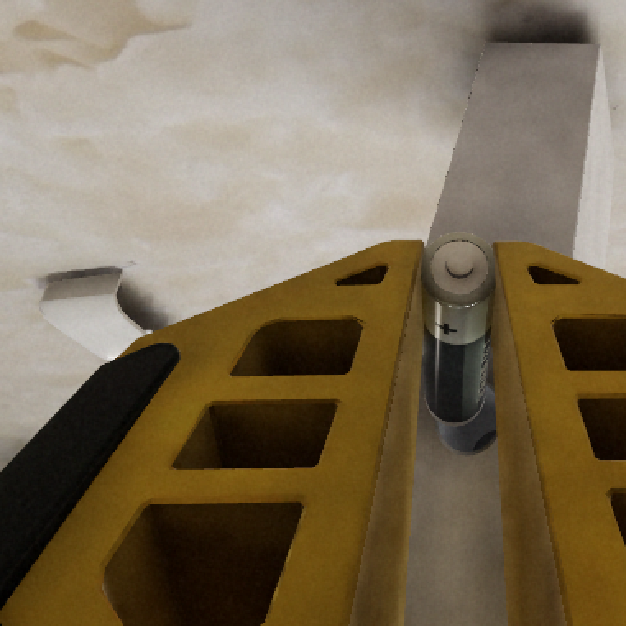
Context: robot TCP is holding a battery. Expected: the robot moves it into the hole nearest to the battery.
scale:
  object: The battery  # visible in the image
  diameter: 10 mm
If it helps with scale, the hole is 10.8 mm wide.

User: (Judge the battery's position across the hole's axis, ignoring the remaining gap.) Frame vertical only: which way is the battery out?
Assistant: Toward the top
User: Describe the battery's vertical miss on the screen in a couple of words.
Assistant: Too far up
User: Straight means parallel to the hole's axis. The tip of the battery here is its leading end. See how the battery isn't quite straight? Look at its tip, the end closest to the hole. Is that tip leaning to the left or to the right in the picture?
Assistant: Left
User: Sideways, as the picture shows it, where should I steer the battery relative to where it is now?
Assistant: Further right
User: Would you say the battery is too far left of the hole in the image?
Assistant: Yes
